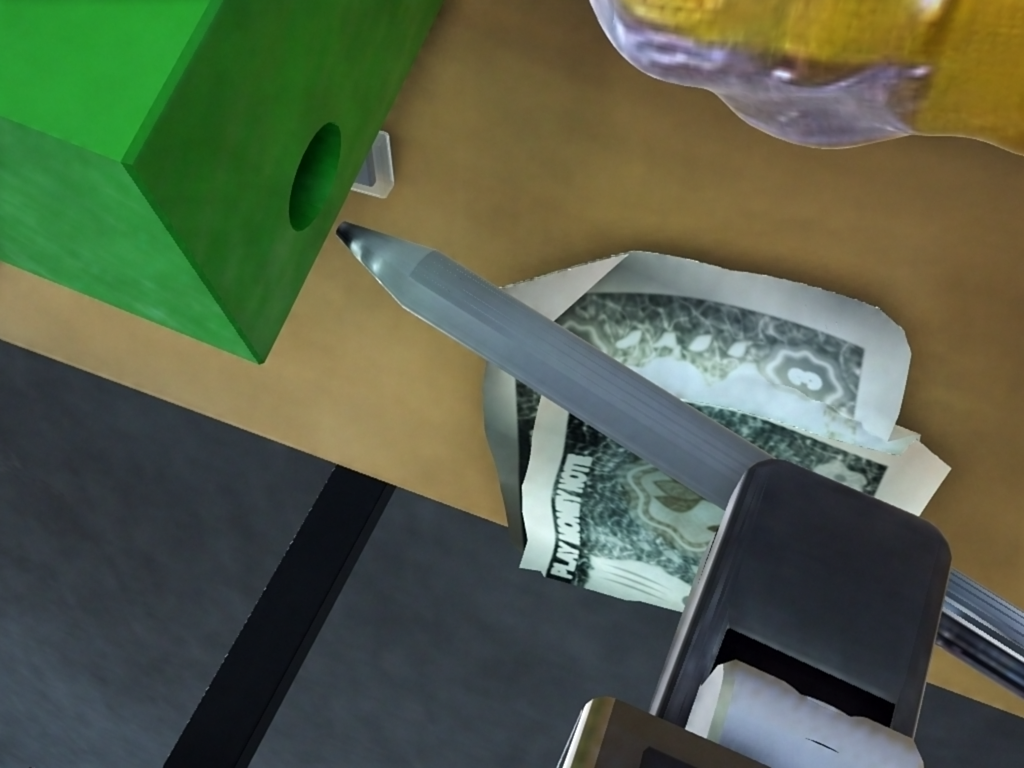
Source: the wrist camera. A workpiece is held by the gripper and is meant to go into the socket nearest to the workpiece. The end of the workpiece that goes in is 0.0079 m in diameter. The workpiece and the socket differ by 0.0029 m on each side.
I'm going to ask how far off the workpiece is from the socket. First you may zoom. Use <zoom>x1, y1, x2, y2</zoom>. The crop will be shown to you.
<zoom>90, 0, 590, 500</zoom>
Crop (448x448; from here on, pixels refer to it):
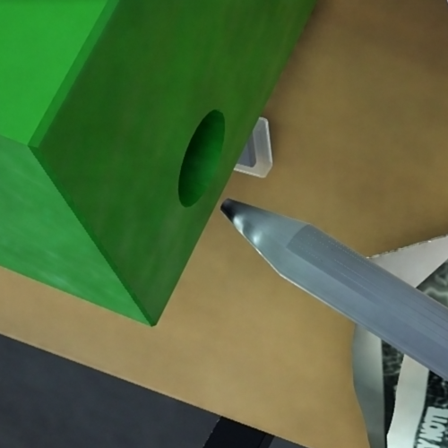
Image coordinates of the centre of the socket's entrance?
[202, 159]
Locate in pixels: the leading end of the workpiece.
[224, 205]
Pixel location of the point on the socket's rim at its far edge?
[217, 165]
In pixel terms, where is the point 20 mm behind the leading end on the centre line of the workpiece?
[348, 280]
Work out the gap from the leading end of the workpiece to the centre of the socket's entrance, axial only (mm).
5 mm
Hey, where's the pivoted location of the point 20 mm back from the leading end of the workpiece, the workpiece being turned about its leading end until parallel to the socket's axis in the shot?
[364, 258]
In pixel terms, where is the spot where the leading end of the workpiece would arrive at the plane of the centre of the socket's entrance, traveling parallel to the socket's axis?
[187, 190]
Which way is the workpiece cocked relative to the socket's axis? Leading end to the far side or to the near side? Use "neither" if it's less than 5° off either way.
Far side
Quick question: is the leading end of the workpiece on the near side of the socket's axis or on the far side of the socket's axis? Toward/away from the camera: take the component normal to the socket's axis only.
Near side
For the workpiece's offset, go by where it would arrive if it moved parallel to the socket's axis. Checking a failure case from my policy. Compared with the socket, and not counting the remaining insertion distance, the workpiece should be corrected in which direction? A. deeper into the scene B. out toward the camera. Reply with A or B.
A
